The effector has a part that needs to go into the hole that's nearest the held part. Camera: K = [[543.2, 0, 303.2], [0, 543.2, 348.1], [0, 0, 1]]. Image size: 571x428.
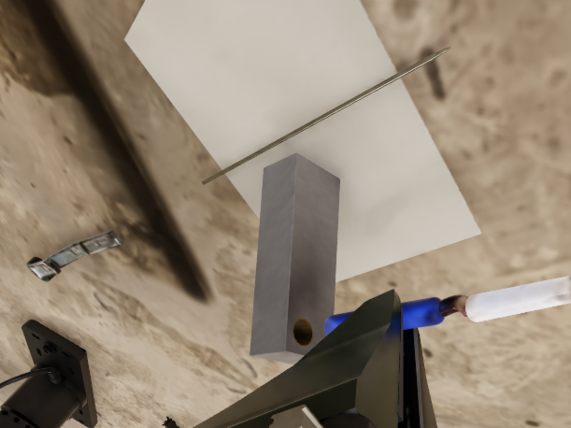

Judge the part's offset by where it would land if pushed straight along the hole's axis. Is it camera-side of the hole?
No.
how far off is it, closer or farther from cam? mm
farther, 3 mm
